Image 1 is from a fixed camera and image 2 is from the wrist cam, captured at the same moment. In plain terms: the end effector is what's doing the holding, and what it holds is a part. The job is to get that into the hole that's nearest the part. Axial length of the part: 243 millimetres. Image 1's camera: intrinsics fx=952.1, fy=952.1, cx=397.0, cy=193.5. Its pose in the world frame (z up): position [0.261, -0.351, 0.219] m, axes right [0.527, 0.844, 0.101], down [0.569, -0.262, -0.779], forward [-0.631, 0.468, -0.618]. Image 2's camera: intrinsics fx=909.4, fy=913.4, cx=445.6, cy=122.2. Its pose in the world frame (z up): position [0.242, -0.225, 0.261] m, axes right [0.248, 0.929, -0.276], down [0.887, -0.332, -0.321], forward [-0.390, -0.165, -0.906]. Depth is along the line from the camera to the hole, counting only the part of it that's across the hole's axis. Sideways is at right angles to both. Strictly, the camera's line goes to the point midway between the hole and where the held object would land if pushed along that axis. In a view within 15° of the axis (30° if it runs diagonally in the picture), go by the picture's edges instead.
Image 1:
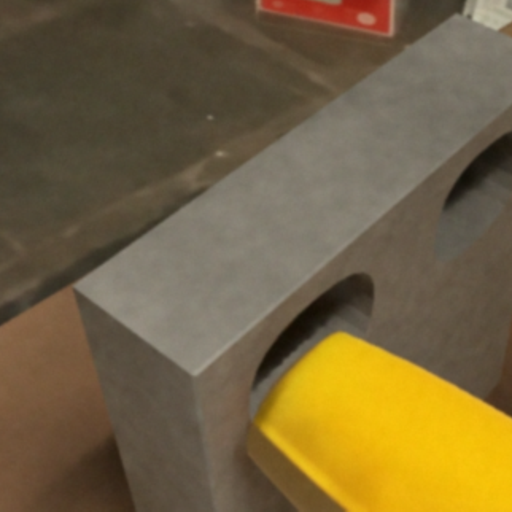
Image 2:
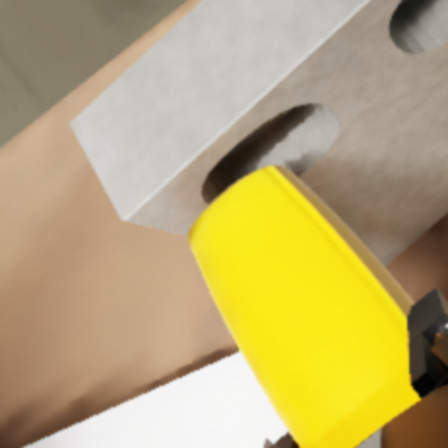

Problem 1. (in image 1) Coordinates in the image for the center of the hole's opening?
(315, 351)
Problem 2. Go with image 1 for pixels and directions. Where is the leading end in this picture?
(285, 384)
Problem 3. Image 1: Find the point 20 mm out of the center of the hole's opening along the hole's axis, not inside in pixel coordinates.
(407, 413)
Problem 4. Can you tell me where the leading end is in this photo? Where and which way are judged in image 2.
(233, 196)
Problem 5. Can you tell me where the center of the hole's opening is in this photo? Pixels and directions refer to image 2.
(273, 158)
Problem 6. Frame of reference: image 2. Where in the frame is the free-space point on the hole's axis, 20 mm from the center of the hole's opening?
(320, 231)
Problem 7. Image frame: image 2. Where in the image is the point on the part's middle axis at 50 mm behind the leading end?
(373, 393)
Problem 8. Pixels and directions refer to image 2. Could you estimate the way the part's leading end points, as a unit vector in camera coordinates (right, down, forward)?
[-0.61, -0.71, 0.35]
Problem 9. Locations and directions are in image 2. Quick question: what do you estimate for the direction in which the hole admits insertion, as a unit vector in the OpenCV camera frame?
[-0.56, -0.71, 0.42]
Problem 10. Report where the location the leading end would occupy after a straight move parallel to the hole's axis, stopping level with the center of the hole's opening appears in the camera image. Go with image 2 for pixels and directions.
(227, 187)
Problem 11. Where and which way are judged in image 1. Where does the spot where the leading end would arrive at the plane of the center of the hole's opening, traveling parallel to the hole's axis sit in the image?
(273, 376)
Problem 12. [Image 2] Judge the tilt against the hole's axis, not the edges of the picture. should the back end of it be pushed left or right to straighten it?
left
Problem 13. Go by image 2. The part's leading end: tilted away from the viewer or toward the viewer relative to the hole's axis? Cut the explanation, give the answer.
Toward
